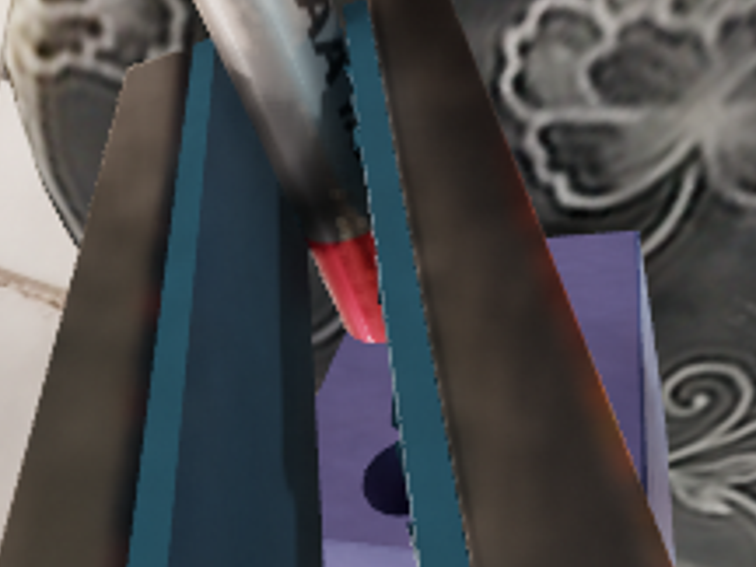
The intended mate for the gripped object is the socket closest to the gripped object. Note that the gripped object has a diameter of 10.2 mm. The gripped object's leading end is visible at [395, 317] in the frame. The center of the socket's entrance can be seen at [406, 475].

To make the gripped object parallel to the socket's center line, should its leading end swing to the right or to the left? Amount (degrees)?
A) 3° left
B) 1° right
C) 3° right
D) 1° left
A

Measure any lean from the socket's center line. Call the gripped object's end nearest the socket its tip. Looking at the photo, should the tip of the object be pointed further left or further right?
It should be pointed further left.

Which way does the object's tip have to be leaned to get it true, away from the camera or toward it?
Toward

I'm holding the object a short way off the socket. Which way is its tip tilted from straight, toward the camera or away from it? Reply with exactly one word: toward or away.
away

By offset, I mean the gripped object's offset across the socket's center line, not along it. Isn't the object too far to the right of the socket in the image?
Yes

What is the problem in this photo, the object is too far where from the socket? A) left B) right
B

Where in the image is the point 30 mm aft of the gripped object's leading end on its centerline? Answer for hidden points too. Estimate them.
[287, 56]

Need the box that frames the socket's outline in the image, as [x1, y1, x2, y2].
[362, 439, 451, 516]

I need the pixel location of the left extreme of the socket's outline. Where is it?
[363, 492]

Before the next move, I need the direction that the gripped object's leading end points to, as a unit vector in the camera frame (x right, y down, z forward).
[0.33, 0.81, 0.48]

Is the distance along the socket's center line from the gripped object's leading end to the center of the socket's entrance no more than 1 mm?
no

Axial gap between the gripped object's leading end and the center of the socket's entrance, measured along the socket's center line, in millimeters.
21.9 mm

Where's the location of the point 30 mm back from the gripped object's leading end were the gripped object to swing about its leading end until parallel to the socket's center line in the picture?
[301, 47]

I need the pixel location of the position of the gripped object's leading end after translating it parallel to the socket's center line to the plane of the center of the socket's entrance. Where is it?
[444, 460]

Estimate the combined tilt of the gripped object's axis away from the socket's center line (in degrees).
3°
